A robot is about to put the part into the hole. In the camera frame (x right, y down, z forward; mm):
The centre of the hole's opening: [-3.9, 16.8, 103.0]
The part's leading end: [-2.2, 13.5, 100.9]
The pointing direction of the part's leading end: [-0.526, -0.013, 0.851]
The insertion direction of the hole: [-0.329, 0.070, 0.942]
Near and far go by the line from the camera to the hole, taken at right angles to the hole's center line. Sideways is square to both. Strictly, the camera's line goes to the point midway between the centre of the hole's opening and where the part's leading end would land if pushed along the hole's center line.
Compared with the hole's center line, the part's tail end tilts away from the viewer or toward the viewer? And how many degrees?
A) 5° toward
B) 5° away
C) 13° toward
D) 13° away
D

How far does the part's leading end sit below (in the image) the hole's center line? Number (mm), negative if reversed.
-3.3

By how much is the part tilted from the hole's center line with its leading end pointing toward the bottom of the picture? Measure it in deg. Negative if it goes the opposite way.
-1
